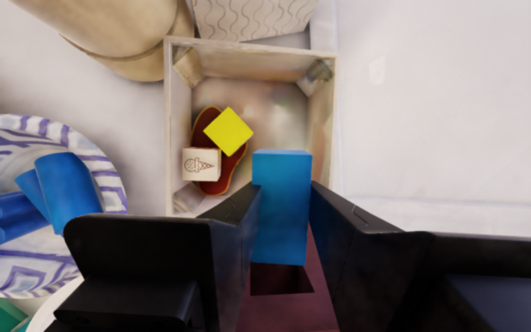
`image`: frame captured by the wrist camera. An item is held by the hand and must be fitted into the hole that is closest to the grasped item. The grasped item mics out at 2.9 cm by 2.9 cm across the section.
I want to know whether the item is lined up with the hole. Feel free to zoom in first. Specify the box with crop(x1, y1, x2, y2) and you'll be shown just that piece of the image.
crop(180, 82, 430, 332)
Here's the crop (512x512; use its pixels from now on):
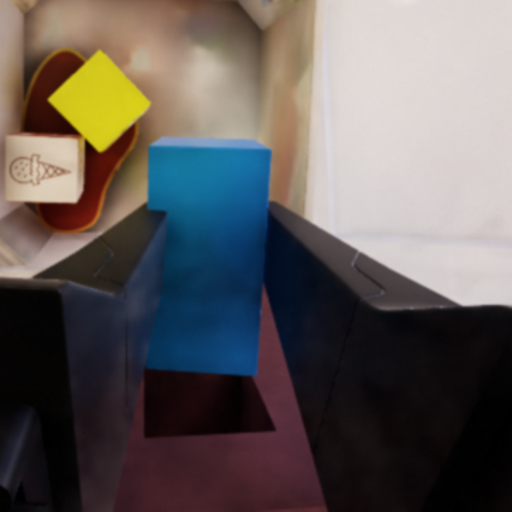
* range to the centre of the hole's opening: 12.9 cm

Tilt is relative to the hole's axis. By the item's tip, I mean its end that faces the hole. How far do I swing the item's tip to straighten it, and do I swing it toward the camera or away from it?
4°, toward the camera

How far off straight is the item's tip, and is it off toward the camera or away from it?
4°, away from the camera
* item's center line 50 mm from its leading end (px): (207, 173)
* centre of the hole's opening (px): (201, 389)
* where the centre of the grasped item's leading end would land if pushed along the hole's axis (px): (199, 386)
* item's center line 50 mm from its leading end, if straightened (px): (204, 172)

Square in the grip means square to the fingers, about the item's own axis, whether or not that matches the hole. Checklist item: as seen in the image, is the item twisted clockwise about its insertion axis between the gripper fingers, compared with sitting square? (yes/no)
Yes

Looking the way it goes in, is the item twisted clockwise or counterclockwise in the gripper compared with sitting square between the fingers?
It's twisted clockwise in the gripper.
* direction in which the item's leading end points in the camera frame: [-0.02, 0.99, 0.17]
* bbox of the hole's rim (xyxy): [143, 355, 276, 438]

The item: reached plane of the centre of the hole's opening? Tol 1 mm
no

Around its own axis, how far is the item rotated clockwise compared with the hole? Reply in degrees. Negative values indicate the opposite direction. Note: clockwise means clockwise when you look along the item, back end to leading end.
9
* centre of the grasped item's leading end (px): (200, 339)
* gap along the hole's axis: 0.0145 m

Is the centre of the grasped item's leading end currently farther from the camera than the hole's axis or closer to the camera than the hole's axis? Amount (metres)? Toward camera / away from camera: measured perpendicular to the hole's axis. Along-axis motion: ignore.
farther, 0.0016 m

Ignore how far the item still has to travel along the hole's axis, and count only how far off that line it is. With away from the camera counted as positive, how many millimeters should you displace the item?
-1.6 mm
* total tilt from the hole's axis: 4°
